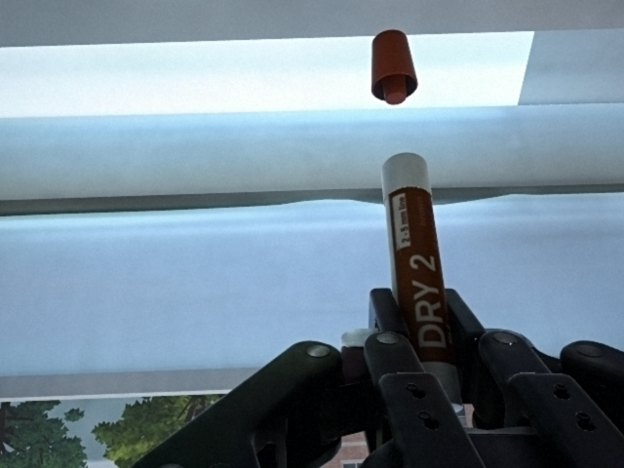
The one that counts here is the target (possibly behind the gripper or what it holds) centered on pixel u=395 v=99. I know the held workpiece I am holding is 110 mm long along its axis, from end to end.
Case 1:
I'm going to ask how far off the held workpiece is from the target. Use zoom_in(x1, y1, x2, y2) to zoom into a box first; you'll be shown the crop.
zoom_in(310, 70, 500, 260)
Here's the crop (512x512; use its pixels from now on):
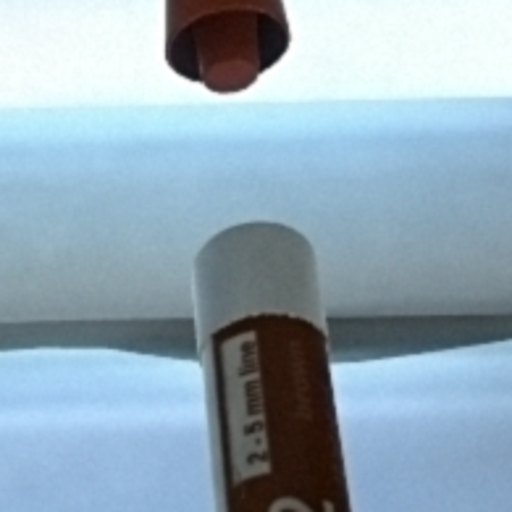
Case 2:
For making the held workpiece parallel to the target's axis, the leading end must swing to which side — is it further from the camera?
no
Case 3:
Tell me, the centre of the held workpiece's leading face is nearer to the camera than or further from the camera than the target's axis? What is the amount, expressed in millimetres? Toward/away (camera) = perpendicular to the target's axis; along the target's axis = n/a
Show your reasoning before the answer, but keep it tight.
Leading end at (252, 261), target at (230, 78)
Gap along the axis ≈ 28.8 mm
Pushed straight on, it lands at (233, 91)
Its miss has a component of 13.8 px further from the camera
Scale that way ≈ 3.84 px/mm
Offset = 13.8 / 3.84 = 3.6 mm
=> 3.6 mm further
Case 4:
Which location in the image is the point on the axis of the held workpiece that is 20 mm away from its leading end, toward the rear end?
(266, 372)
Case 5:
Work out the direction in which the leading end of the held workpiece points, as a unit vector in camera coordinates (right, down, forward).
[0.01, -0.83, 0.55]
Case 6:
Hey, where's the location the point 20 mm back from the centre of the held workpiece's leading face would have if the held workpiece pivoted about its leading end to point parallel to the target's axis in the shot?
(267, 389)
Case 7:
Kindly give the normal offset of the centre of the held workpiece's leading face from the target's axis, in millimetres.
3.6
